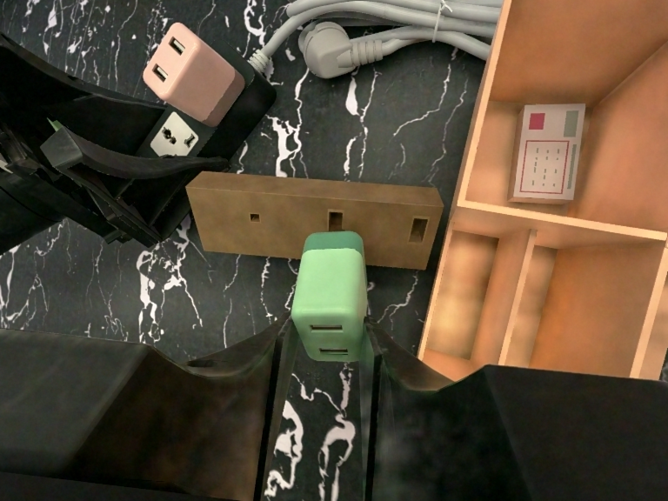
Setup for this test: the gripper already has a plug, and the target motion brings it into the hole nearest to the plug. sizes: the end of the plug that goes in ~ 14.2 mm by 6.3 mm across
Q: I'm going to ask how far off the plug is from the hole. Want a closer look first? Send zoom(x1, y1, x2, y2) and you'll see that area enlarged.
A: zoom(270, 210, 390, 330)
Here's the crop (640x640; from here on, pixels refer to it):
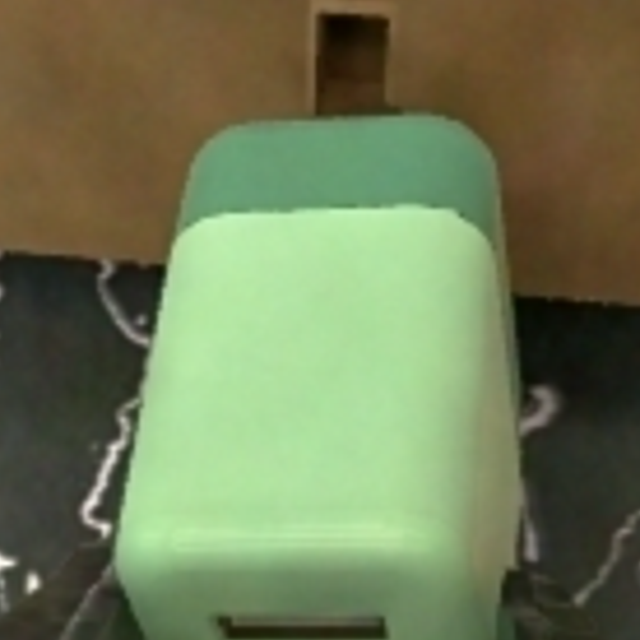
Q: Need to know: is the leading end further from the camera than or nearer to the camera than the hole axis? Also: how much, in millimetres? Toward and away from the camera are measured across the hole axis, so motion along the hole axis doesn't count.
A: Further, 6.1 mm
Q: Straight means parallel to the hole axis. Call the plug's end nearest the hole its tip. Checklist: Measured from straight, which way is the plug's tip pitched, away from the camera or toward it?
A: The tip is pitched 7° toward the camera.
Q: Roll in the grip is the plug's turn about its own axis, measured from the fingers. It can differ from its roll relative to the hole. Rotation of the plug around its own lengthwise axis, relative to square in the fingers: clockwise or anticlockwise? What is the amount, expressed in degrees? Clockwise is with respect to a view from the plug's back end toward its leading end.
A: Anticlockwise, 9°
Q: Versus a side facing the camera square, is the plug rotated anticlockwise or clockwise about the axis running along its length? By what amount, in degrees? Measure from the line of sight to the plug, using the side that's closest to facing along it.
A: Anticlockwise, 12°
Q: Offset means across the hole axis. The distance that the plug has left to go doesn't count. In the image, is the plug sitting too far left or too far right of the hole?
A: Right
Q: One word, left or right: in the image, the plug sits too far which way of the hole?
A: right
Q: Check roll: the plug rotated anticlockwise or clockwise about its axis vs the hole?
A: Anticlockwise
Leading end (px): [379, 154]
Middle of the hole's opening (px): [350, 78]
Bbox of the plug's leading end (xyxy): [338, 100, 417, 206]
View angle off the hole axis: 33°
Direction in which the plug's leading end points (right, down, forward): [0.09, -0.70, 0.71]
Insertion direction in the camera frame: [0.09, -0.61, 0.79]
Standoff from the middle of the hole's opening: 4.0 mm
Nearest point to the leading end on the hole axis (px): [346, 99]
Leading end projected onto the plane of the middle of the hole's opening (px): [382, 132]
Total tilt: 7°
